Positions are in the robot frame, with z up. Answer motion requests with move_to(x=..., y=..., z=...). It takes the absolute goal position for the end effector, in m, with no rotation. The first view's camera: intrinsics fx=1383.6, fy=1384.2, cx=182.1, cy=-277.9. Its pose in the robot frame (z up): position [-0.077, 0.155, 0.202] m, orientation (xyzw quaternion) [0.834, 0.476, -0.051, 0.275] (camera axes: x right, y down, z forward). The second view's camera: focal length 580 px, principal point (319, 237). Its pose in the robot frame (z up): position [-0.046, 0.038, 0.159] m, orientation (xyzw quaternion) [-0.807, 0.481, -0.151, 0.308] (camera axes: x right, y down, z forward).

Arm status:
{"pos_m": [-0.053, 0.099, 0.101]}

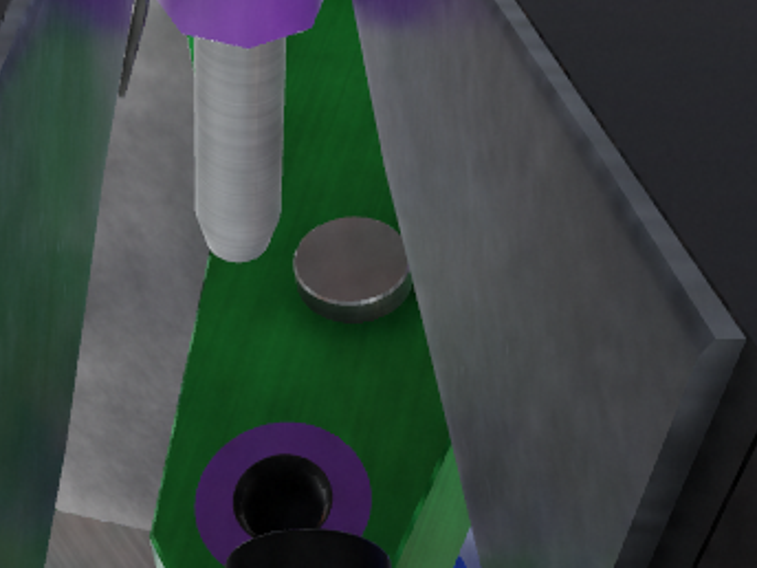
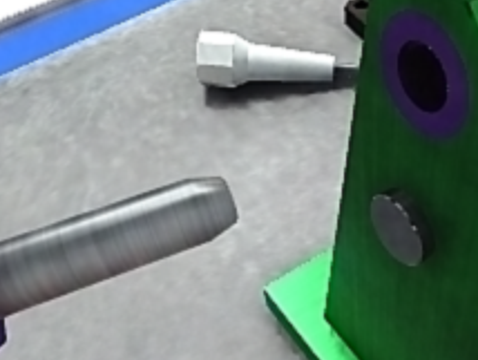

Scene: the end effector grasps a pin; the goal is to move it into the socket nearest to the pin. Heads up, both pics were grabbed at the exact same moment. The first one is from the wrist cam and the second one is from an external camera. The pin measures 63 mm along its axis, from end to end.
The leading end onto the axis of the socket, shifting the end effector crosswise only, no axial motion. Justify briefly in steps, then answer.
Now at [-0.053, 0.099, 0.101]
Move by [0.000, 0.001, 0.003]
x: -0.053 + 0.000 = -0.053
y: 0.099 + 0.001 = 0.100
z: 0.101 + 0.003 = 0.104
Answer: move_to(x=-0.053, y=0.100, z=0.104)
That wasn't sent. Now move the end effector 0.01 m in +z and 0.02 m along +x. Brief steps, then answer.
Now at [-0.053, 0.099, 0.101]
Move by [0.020, 0.000, 0.010]
x: -0.053 + 0.020 = -0.033
y: 0.099 + 0.000 = 0.099
z: 0.101 + 0.010 = 0.111
Answer: move_to(x=-0.033, y=0.099, z=0.111)
